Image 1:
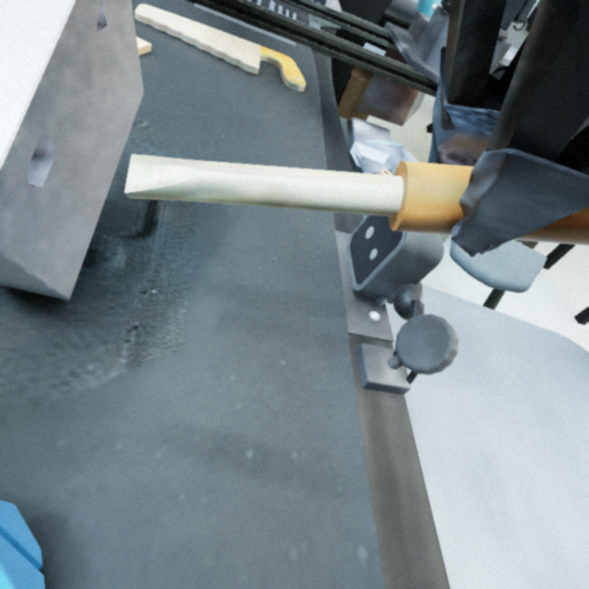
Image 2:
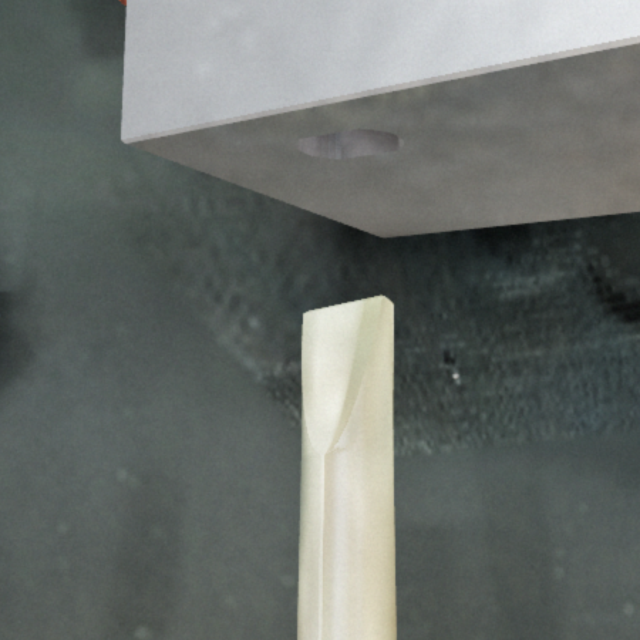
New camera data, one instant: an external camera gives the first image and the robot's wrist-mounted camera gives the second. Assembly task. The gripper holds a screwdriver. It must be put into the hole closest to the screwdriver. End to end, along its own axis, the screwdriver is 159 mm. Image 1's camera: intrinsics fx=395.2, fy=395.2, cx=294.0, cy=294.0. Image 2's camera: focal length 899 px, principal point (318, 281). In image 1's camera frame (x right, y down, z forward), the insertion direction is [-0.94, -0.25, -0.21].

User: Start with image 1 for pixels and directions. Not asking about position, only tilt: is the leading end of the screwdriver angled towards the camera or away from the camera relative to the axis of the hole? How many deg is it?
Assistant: Away, 9.3°
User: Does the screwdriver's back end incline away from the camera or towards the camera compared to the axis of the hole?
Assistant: Towards
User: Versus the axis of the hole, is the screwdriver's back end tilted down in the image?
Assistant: No
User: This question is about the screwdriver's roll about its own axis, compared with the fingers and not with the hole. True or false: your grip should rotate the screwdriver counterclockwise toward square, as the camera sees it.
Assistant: False
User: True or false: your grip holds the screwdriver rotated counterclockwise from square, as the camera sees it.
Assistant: True
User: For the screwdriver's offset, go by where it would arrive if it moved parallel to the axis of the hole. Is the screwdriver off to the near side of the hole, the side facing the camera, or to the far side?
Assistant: near
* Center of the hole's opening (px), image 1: (41, 163)
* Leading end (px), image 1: (128, 176)
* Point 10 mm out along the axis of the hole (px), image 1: (79, 174)
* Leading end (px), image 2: (347, 306)
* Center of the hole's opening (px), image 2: (349, 144)
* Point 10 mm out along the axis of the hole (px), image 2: (349, 214)
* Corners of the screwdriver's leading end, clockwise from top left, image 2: (301, 310), (382, 292), (395, 301), (315, 318)
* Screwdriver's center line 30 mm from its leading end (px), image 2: (346, 540)
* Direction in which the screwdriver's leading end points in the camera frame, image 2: [0.02, -0.92, 0.40]
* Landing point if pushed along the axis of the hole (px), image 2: (348, 135)
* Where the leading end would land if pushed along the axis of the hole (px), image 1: (39, 148)
